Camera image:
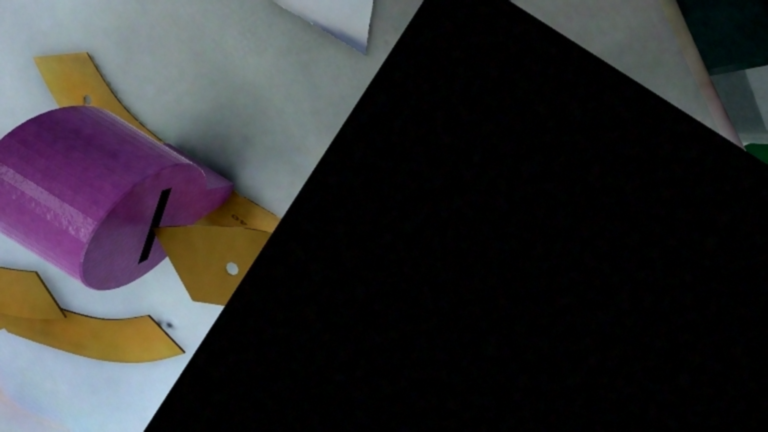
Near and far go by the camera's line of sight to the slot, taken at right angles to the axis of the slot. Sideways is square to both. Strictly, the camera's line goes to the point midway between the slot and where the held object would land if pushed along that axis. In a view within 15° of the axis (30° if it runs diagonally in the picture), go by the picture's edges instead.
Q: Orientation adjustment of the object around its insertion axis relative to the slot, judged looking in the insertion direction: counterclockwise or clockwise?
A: counterclockwise

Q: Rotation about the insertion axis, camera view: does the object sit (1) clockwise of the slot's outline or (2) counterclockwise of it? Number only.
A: 1

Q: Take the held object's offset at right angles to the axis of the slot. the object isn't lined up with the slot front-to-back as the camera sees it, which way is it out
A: forward, toward the camera
